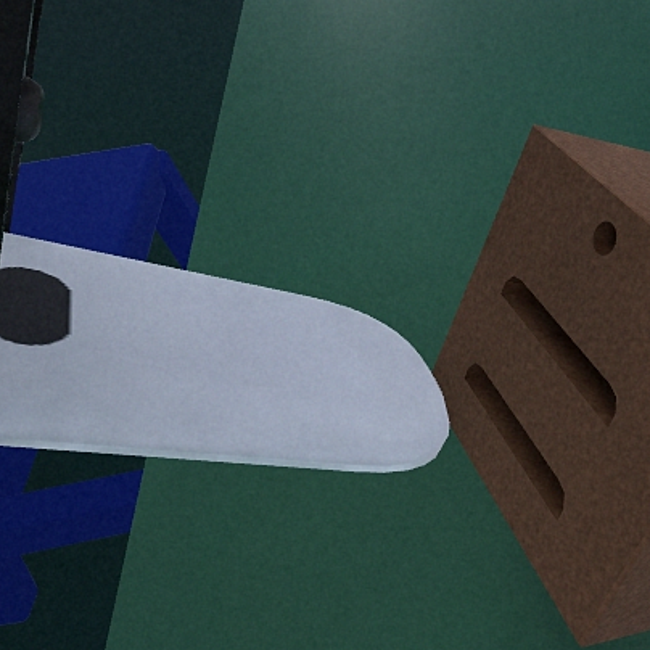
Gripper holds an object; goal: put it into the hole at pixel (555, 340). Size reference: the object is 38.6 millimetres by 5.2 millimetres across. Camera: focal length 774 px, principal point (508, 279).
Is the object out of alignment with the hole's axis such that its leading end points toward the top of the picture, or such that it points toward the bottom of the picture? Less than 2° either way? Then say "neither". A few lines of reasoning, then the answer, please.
Leading end at (434, 387)
50 mm back along its center line: (102, 336)
If it were straight, that would be at (92, 388)
The difference has a component of 52.4 px toward the top of the picture
At about 7.92 px/mm, that's 52.4 / 7.92 = 6.6 mm
Its tail end leans asin(6.6 / 50) = 8° that way, so its leading end points toward the bottom of the picture
Answer: Down
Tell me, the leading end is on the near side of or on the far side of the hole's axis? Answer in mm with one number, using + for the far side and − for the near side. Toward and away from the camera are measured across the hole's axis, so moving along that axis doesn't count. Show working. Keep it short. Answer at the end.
Leading end at (434, 387), hole at (555, 340)
Gap along the axis ≈ 22.2 mm
Pushed straight in, it lands at (540, 386)
Its miss has a component of 13.8 px to the far side
Scale that way ≈ 3.45 px/mm
Offset = 13.8 / 3.45 = 4.0 mm
Answer: 4.0
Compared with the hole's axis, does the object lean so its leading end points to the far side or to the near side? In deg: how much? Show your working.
If it were straight, the object would be seen about 60° from end-on
It's seen about 58° from end-on
Its tail end leans 60 - 58 = 2° to the near side, so its leading end points to the far side
Answer: Far side, 2°
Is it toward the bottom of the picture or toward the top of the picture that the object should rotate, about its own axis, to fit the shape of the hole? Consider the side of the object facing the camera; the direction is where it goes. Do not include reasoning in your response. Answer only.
Down
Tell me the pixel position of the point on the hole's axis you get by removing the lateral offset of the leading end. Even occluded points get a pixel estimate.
(447, 336)
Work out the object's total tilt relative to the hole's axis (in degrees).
8°
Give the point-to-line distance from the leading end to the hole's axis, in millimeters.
9.2 mm
